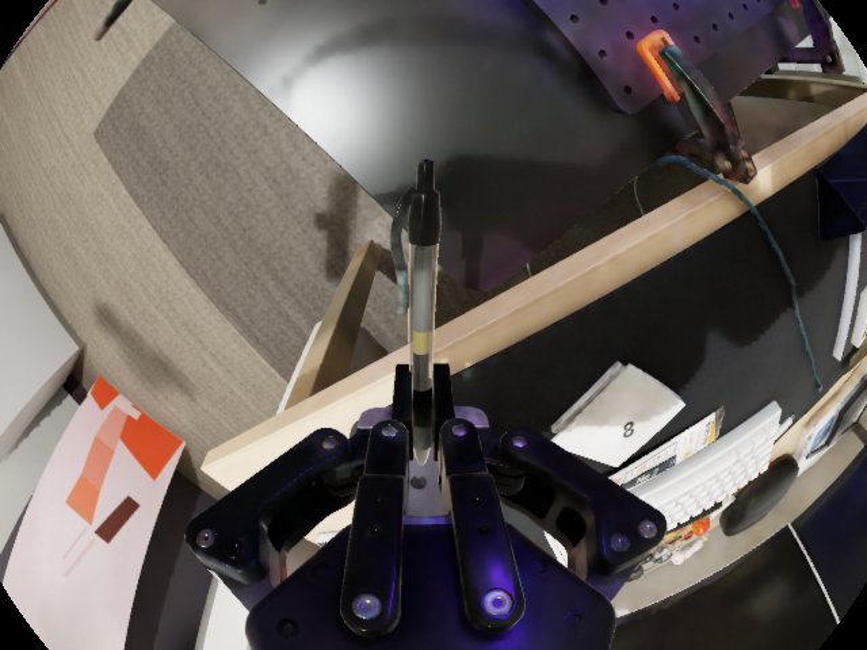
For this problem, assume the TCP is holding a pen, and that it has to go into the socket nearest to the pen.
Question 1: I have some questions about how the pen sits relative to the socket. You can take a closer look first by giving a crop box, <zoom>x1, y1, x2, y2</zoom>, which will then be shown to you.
<zoom>360, 400, 500, 540</zoom>
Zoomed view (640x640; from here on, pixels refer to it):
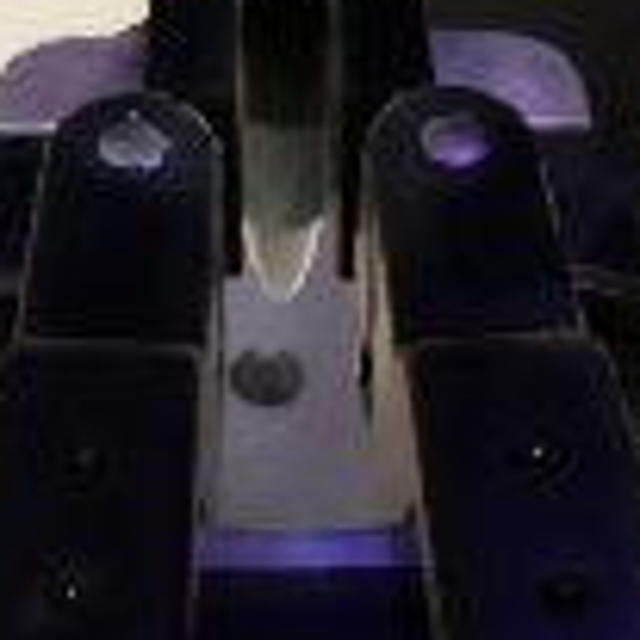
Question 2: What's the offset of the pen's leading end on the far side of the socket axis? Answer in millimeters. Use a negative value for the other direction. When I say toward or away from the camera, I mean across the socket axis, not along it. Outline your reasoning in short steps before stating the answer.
Leading end at (281, 288), socket at (266, 376)
Gap along the axis ≈ 22.1 mm
Pushed straight in, it lands at (283, 389)
Its miss has a component of 13.3 px to the near side
Scale that way ≈ 6.41 px/mm
Offset = 13.3 / 6.41 = 2.1 mm
=> -2.1
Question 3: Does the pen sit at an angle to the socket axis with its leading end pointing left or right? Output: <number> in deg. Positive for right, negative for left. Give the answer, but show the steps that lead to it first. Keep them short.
Leading end at (281, 288)
30 mm back along its center line: (282, 114)
If it were straight, that would be at (277, 115)
The difference has a component of 5.2 px right
At about 9.83 px/mm, that's 5.2 / 9.83 = 0.5 mm
Its rear end leans asin(0.5 / 30) = 1° that way, so its leading end points left
=> -1
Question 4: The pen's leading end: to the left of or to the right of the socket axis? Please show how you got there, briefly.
Leading end at (281, 288), socket at (266, 376)
Gap along the axis ≈ 22.1 mm
Pushed straight in, it lands at (283, 389)
Its miss has a component of 16.4 px right
Scale that way ≈ 8.01 px/mm
Offset = 16.4 / 8.01 = 2.0 mm
=> Right
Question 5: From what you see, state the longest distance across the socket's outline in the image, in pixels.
78
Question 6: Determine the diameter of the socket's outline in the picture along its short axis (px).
62
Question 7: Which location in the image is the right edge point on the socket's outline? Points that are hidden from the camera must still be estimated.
(305, 375)
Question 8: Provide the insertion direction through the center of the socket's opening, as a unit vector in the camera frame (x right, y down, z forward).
[-0.01, 0.86, 0.51]
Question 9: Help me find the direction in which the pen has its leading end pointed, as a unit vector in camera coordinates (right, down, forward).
[-0.03, 0.86, 0.51]
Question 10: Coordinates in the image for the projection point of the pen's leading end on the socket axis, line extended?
(262, 274)
